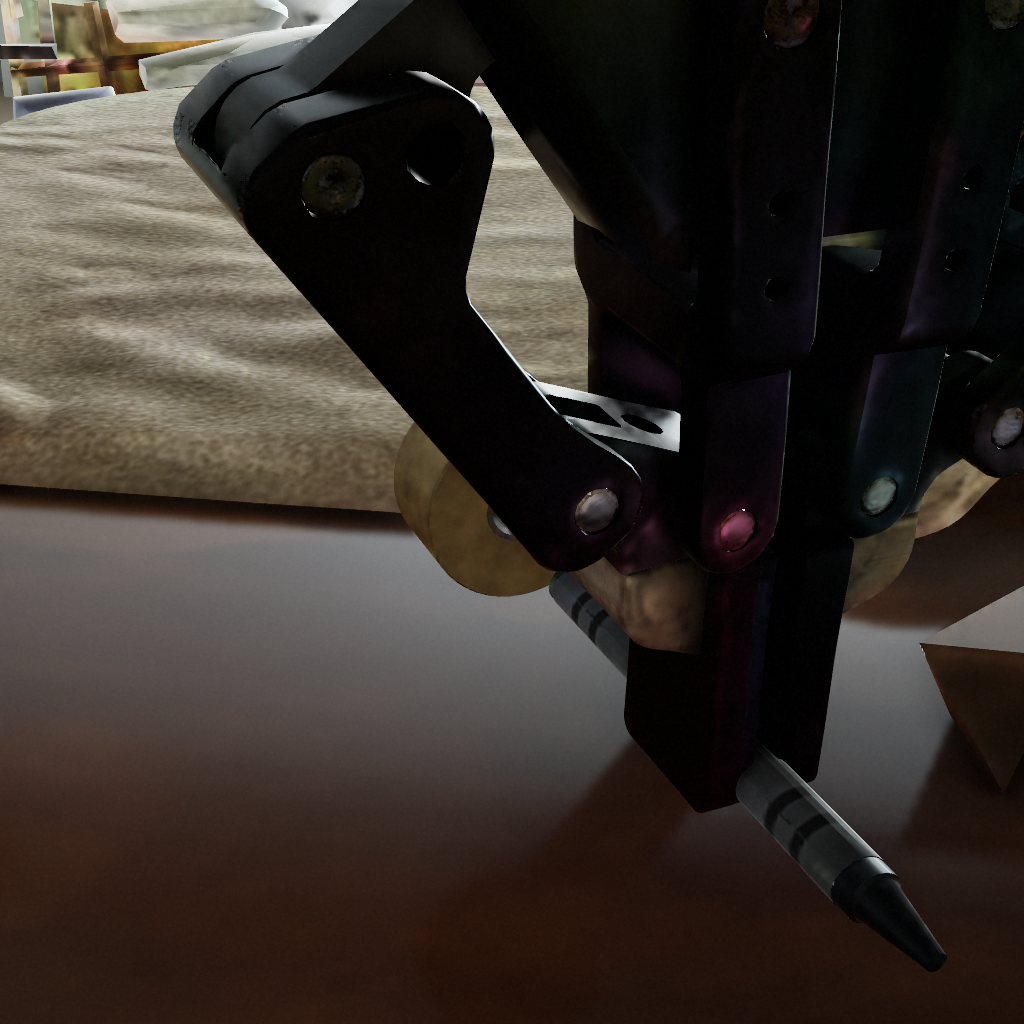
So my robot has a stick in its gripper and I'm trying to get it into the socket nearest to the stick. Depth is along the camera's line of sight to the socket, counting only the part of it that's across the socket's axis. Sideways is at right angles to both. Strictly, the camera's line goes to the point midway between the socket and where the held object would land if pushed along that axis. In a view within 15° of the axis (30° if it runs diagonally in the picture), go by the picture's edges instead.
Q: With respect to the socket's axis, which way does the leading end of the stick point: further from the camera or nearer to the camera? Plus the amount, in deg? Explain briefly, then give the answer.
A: If it were straight, the stick would be seen about 35° from end-on
It's seen about 40° from end-on
Its rear end leans 40 - 35 = 5° further from the camera, so its leading end points nearer to the camera
So: nearer, 5°

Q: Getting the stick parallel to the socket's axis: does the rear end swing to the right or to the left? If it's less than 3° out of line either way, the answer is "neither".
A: neither

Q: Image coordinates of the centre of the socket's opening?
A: (520, 510)

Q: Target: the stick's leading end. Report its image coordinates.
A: (569, 581)

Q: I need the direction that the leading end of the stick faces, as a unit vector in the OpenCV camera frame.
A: [-0.42, -0.43, 0.80]

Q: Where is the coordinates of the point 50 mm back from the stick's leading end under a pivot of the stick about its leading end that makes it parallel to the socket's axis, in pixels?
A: (721, 744)

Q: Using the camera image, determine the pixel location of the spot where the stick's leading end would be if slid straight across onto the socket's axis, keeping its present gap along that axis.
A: (583, 575)

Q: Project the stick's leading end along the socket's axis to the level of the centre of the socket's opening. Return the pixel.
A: (508, 515)

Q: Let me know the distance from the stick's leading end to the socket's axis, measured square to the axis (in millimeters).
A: 2.4 mm
